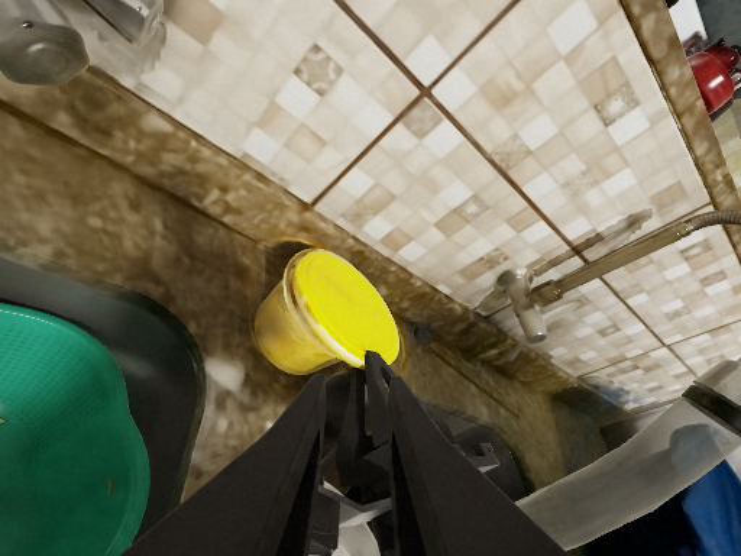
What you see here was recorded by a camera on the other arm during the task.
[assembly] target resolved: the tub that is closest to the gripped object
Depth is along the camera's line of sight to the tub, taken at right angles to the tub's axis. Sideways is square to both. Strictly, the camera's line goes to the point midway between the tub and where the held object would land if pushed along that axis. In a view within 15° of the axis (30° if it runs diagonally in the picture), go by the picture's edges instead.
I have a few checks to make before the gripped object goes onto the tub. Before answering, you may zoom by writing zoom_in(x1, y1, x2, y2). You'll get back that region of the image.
zoom_in(190, 150, 470, 430)
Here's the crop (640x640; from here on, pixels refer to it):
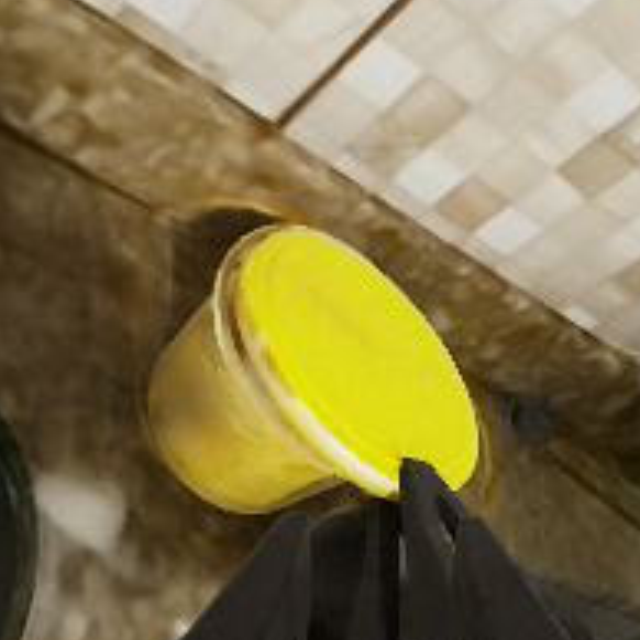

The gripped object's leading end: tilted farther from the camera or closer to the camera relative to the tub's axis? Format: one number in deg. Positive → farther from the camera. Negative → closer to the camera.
-10.1

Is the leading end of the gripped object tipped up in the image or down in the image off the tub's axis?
down

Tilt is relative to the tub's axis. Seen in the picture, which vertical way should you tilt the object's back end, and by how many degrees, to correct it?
Down, 3.4°

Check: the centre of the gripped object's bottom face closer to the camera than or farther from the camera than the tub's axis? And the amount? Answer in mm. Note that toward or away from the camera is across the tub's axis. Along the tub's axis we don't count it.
15.2 mm closer
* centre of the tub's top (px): (340, 342)
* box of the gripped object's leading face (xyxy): [233, 243, 463, 506]
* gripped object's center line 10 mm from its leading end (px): (376, 350)
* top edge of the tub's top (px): (258, 227)
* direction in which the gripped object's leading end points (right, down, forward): [-0.71, 0.59, 0.39]
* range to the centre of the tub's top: 34.1 cm
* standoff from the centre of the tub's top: 13.0 mm
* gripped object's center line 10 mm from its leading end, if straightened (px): (375, 353)
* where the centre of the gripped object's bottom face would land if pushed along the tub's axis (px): (336, 380)
